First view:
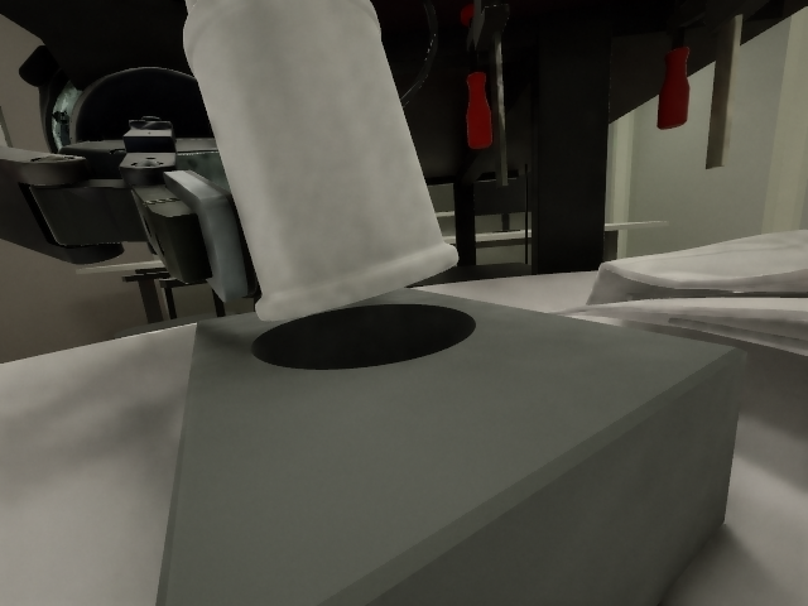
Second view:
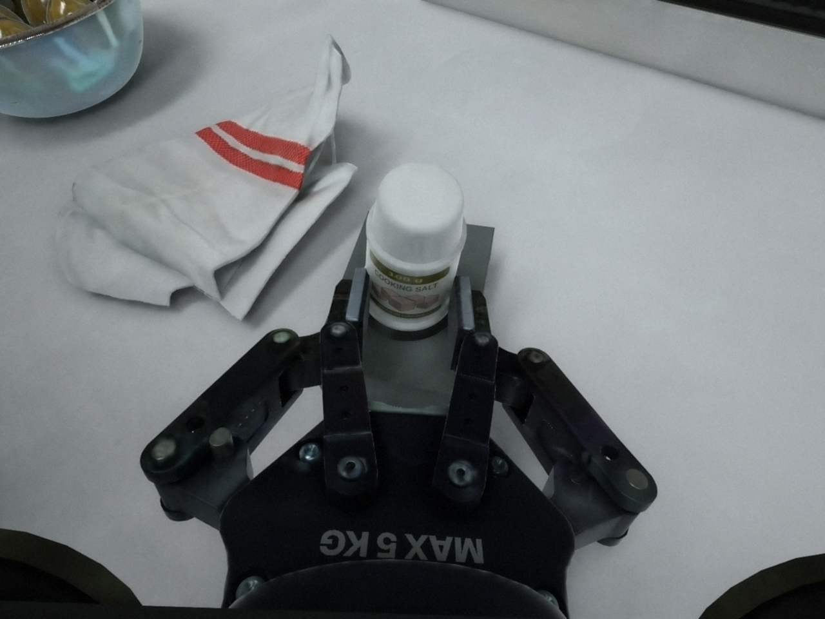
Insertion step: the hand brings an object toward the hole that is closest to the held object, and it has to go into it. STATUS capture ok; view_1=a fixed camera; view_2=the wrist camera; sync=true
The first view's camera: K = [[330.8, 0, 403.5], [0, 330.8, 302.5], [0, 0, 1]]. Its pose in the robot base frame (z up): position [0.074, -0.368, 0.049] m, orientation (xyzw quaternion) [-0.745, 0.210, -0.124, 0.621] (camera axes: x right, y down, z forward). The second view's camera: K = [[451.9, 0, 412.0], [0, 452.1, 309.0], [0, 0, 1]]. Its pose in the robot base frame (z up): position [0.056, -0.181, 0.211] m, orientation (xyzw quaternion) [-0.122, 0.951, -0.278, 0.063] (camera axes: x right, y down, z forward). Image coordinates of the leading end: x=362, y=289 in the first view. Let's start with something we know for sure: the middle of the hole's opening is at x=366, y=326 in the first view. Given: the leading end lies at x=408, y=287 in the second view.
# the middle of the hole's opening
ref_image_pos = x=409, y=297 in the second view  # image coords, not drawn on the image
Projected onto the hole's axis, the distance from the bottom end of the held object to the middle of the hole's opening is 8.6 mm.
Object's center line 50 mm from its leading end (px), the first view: x=290, y=50
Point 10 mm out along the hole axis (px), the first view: x=362, y=283
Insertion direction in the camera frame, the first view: [0.08, 0.98, 0.20]
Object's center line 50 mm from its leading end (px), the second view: x=416, y=226
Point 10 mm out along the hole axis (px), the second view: x=408, y=285
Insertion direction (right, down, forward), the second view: [0.05, 0.54, 0.84]
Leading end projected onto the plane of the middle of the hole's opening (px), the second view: x=409, y=298
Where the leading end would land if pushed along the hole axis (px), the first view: x=366, y=326

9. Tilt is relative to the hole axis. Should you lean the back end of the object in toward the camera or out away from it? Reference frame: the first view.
toward

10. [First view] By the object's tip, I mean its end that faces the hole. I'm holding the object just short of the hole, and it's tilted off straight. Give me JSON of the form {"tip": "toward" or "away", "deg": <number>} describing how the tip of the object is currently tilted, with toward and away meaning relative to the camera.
{"tip": "toward", "deg": 3}

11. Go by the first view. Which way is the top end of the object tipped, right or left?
It's tipped left.

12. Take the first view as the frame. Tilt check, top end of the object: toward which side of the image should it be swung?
Right

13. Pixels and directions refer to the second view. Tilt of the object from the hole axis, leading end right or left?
Left

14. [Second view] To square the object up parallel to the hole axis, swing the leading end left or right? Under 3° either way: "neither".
Right
